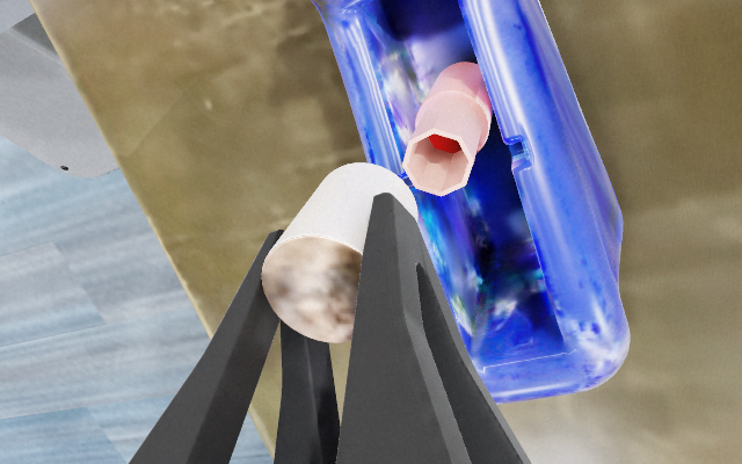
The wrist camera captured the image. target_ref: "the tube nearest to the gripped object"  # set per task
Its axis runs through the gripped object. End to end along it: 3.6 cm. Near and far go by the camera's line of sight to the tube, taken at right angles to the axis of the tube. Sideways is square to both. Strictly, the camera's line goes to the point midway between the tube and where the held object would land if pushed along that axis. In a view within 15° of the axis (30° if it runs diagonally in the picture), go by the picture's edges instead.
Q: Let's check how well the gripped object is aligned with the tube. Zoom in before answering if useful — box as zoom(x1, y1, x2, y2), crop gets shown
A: zoom(300, 70, 540, 310)
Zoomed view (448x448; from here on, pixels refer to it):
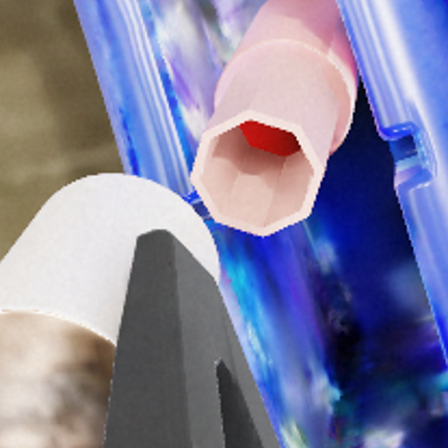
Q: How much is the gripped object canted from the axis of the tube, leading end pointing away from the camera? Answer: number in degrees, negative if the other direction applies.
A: -1
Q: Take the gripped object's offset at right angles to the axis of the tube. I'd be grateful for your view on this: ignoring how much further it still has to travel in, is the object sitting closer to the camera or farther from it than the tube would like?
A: farther
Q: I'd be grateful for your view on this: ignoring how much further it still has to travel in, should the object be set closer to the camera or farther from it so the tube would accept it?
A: closer
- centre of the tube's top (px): [255, 175]
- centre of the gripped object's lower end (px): [124, 262]
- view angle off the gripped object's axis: 31°
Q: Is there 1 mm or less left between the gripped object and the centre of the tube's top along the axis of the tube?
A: no
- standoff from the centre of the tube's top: 31 mm
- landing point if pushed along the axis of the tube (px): [172, 176]
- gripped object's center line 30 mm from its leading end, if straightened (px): [56, 381]
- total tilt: 1°
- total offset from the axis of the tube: 13 mm
